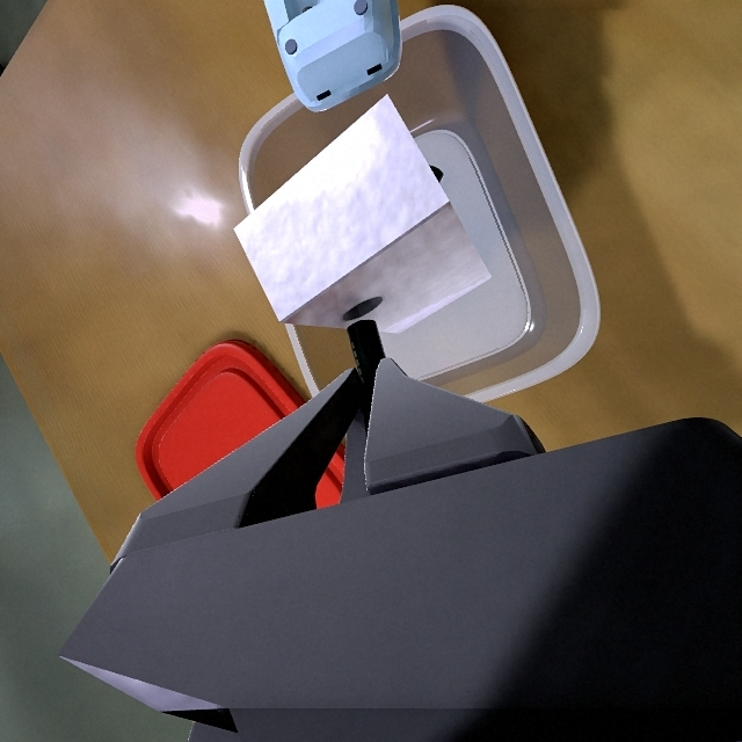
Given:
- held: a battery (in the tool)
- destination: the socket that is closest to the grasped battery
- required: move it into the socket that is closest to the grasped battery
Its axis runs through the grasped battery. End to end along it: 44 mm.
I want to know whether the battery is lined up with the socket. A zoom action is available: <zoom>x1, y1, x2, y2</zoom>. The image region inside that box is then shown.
<zoom>290, 260, 420, 390</zoom>
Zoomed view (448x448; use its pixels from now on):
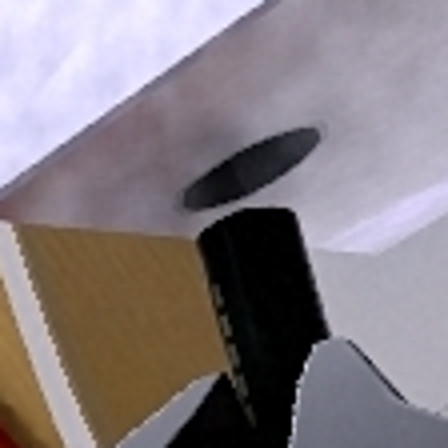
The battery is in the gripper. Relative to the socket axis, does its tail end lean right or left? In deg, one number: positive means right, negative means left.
-11
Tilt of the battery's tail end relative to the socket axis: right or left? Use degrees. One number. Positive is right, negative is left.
-11
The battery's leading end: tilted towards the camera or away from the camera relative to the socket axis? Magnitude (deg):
Away, 5°
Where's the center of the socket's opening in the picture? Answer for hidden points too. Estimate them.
(250, 171)
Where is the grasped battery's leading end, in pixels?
(242, 214)
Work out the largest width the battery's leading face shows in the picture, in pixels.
102 px
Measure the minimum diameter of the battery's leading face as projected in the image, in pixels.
34 px
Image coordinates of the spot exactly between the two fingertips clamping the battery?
(294, 415)
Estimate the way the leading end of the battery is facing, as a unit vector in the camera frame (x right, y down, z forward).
[-0.26, -0.94, 0.21]
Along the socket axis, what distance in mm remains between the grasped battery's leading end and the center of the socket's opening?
3.3 mm
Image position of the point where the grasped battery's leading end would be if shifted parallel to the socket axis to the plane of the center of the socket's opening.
(227, 185)
